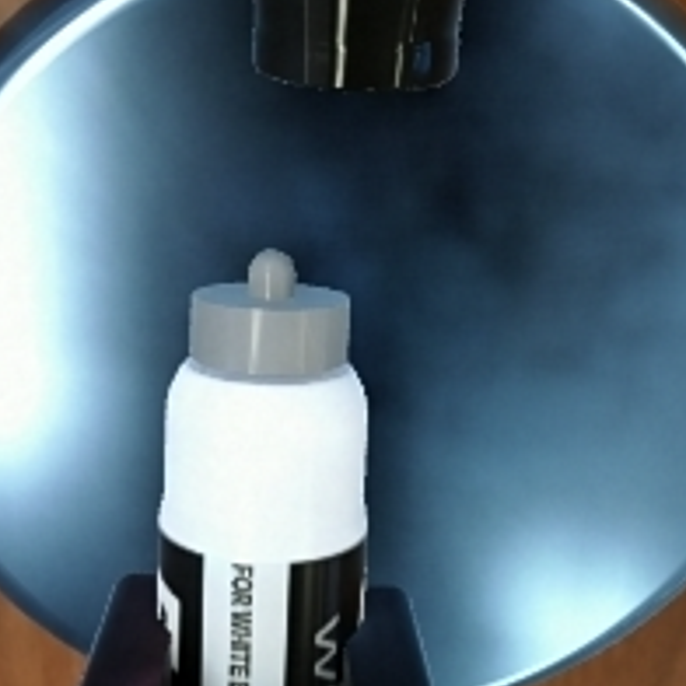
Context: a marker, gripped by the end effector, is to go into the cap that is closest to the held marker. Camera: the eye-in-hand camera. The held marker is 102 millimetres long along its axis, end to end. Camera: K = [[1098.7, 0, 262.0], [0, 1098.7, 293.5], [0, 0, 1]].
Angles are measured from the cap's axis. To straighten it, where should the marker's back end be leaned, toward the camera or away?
It should be leaned away from the camera.
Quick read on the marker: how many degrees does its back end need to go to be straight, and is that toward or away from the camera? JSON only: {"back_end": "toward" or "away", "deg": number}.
{"back_end": "away", "deg": 15}
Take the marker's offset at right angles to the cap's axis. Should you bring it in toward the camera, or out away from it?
Out away from it
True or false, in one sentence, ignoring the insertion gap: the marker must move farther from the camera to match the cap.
True, it must move farther from the camera.
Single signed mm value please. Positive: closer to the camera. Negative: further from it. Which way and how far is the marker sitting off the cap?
2.3
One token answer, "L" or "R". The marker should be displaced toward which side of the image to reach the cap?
R
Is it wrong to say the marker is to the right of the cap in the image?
Yes
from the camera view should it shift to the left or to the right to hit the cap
to the right
